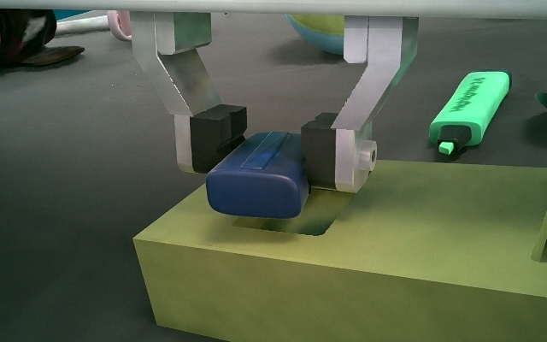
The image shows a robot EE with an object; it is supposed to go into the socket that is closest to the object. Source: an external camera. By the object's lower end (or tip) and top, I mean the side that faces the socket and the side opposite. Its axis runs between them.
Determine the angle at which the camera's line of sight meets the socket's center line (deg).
65 degrees

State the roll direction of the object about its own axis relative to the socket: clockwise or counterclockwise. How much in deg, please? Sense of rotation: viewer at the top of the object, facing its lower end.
counterclockwise, 15 degrees

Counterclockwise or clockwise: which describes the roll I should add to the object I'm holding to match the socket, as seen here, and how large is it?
Clockwise, 15°.

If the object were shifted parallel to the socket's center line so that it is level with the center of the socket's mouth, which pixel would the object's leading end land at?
[274, 212]

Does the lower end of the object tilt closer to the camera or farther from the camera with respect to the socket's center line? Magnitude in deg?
closer, 1 degree

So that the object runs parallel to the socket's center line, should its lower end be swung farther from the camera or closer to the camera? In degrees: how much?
farther, 1 degree

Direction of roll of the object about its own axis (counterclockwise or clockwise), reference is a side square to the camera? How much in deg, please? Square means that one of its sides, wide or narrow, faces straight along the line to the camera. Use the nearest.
clockwise, 14 degrees

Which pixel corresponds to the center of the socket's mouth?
[306, 196]

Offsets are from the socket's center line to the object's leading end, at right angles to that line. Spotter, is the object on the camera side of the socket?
Yes

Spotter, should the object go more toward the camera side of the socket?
No

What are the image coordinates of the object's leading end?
[270, 191]

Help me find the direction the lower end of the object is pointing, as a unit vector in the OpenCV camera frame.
[0.02, 0.93, 0.36]

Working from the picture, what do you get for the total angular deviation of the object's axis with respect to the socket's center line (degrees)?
8 degrees
